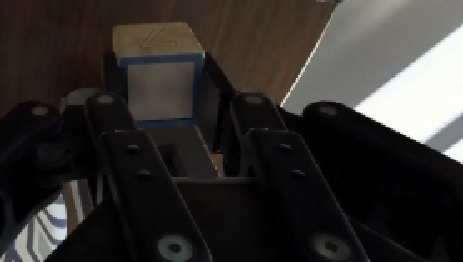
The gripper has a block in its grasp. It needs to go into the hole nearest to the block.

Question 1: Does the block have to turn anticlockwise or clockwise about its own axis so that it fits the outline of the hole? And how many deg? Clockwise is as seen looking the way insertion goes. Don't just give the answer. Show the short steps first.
Across its leading end, its midline runs from (116, 109) to (192, 105)
Matched to the hole, that would run from (117, 113) to (190, 102)
So it's rolled about 9° clockwise
Answer: anticlockwise, 9 degrees
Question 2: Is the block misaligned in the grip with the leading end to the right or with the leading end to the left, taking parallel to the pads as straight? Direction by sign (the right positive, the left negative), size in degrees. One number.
+3
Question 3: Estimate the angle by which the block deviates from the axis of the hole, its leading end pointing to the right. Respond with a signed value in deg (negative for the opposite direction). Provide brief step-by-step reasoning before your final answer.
Leading end at (154, 107)
30 mm back along its center line: (155, 37)
If it were straight, that would be at (157, 49)
The difference has a component of 2.9 px to the left
At about 2.8 px/mm, that's 2.9 / 2.8 = 1.0 mm
Its tail end leans asin(1.0 / 30) = 2° that way, so its leading end points to the right
Answer: +2
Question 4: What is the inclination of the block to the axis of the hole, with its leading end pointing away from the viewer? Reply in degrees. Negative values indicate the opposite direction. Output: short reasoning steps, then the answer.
If it were straight, the block would be seen about 43° from end-on
It's seen about 59° from end-on
Its tail end leans 59 - 43 = 16° away from the viewer, so its leading end points toward the viewer
Answer: -16
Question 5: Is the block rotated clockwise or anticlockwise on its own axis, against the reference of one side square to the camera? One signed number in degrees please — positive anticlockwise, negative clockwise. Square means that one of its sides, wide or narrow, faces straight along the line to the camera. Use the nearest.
+10
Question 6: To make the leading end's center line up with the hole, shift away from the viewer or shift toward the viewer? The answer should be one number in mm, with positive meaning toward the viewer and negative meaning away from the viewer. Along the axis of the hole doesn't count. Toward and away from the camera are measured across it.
+18.8
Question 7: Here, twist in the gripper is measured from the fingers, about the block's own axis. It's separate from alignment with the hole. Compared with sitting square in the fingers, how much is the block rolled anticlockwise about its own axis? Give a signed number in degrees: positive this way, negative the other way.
+1
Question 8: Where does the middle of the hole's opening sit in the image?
(148, 182)
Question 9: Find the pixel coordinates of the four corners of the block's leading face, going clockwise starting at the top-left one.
(113, 91), (184, 87), (202, 127), (119, 131)
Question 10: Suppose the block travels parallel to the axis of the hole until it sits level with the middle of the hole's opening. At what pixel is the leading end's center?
(152, 144)
